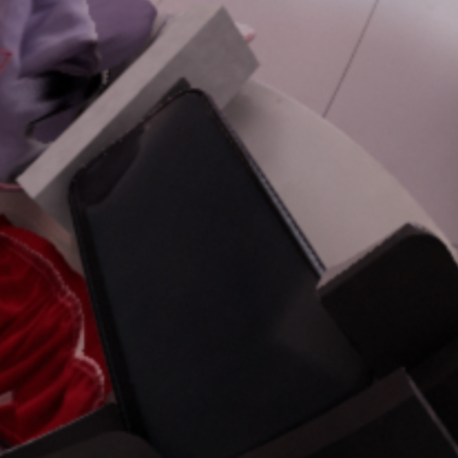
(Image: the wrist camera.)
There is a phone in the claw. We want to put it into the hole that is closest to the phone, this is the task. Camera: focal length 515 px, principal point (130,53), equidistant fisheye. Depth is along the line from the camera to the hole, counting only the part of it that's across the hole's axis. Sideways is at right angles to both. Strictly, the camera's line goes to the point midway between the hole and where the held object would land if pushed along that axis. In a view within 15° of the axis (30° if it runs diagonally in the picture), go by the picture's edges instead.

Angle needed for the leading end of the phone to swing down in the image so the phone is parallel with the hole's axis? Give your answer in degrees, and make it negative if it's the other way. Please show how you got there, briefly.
Leading end at (131,134)
50 mm back along its center line: (161,207)
If it were straight, that would be at (191,162)
The difference has a component of 54.1 px down in the image
At about 2.51 px/mm, that's 54.1 / 2.51 = 21.6 mm
Its tail end leans asin(21.6 / 50) = 26° that way, so its leading end points up in the image
Answer: 26

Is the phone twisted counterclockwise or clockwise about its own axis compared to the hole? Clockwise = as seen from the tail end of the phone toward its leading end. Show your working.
Across its leading end, its midline runs from (81,172) to (184,93)
Matched to the hole, that would run from (77,169) to (188,97)
So it's rolled about 6° counterclockwise
Answer: Counterclockwise

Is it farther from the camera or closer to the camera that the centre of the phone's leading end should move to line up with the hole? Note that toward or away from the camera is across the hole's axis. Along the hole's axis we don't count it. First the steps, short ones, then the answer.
Leading end at (131,134), hole at (134,139)
Gap along the axis ≈ 13.2 mm
Pushed straight in, it lands at (119,128)
Its miss has a component of 18.2 px closer to the camera
Scale that way ≈ 1.71 px/mm
Offset = 18.2 / 1.71 = 10.6 mm
Answer: Farther
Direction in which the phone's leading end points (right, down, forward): [-0.24, -0.47, 0.85]
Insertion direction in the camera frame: [-0.46, -0.09, 0.88]
